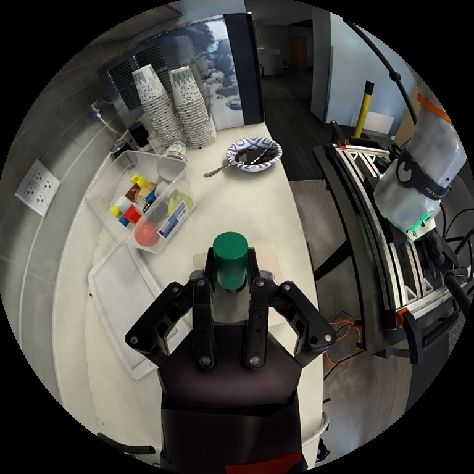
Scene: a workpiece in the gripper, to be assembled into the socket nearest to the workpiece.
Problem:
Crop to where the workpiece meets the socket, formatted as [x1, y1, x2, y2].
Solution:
[170, 220, 270, 320]
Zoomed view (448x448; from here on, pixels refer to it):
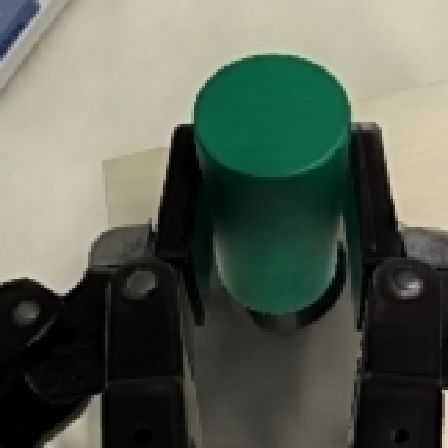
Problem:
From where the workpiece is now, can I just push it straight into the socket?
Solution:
Not yet. Swing the workpiece's rear end 9 deg left and 14 deg down in the image, pivoting on its lower end. Then guide it straight in.
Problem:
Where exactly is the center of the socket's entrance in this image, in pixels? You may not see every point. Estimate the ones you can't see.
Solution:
(282, 267)
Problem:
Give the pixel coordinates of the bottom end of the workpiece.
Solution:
(276, 261)
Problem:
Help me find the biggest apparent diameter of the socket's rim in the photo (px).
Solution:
128
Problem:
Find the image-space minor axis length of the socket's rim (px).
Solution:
122
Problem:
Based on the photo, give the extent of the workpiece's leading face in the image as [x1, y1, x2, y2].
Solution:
[218, 211, 335, 315]
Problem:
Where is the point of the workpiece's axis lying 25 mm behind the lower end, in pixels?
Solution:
(275, 211)
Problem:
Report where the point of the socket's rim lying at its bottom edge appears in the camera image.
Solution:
(282, 331)
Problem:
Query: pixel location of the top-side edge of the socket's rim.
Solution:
(283, 206)
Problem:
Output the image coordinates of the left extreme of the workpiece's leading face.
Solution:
(218, 258)
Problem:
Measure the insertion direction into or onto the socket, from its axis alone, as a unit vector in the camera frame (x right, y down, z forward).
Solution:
[0.15, 0.44, 0.89]
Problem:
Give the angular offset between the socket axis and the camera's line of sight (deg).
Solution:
15
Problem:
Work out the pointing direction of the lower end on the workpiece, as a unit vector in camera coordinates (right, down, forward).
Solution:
[-0.01, 0.65, 0.76]
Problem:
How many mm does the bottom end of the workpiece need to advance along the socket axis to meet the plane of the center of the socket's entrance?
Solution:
Can't tell exactly at this size: roughly 0 to 16 mm. A closer look would settle it.
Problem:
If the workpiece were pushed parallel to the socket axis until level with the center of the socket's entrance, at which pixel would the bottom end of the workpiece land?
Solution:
(282, 267)
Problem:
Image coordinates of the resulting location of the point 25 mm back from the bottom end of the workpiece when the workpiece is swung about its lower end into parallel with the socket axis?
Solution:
(256, 237)
